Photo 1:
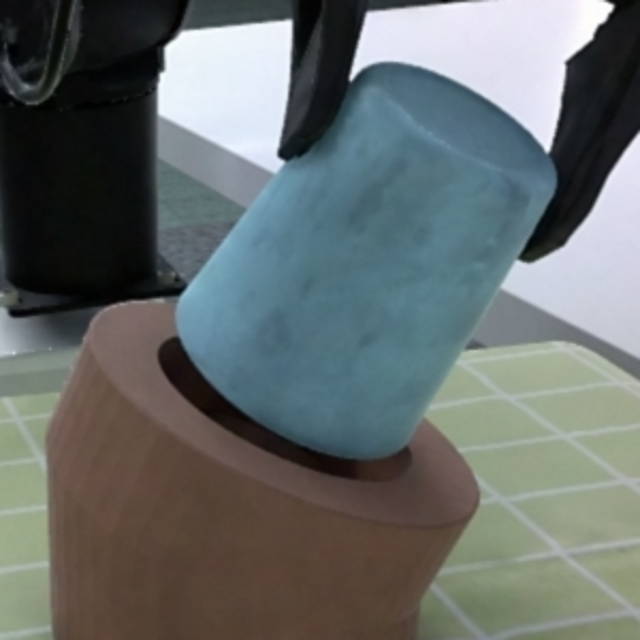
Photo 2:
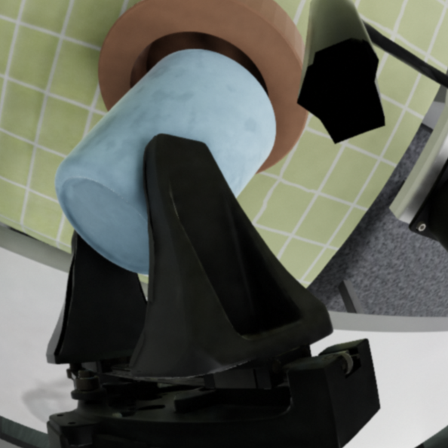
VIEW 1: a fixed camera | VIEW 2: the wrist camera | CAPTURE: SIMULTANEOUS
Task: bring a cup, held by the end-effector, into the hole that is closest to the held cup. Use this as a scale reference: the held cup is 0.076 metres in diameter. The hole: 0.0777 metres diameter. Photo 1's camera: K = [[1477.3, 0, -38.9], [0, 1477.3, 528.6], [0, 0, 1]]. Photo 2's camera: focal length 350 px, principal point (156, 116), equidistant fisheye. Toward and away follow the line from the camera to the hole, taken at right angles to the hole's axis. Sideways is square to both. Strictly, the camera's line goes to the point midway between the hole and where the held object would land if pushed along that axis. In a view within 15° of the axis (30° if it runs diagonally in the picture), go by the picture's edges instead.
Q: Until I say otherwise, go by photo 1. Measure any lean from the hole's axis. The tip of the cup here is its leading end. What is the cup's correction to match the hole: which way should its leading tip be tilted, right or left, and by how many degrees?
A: Right, 7 degrees
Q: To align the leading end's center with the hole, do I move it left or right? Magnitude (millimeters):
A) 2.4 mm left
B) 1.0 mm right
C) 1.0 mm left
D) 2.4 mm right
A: D
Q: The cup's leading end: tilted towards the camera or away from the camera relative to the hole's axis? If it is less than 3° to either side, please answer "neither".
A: away
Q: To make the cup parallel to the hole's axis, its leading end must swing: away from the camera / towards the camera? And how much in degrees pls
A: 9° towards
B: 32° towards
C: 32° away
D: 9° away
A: A
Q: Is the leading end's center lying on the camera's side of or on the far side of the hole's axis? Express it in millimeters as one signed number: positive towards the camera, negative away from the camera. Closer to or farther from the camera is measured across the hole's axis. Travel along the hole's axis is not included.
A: -8.4
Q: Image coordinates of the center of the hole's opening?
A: (285, 403)
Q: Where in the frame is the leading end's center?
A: (294, 366)
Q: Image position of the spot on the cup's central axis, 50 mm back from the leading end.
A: (392, 225)
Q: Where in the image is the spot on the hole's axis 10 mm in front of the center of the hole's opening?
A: (300, 373)
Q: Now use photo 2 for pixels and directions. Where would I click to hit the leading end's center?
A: (205, 118)
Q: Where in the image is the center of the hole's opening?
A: (196, 99)
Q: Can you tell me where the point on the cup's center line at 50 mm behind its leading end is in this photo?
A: (154, 175)
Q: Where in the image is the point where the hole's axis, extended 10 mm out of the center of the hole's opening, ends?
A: (191, 110)
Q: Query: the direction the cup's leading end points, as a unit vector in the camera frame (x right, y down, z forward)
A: [0.53, -0.48, 0.70]
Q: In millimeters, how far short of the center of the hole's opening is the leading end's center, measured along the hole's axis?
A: 8.1 mm
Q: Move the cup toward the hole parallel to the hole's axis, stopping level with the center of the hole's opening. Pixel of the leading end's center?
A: (209, 109)
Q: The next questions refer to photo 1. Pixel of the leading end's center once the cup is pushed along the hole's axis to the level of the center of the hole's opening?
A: (281, 391)
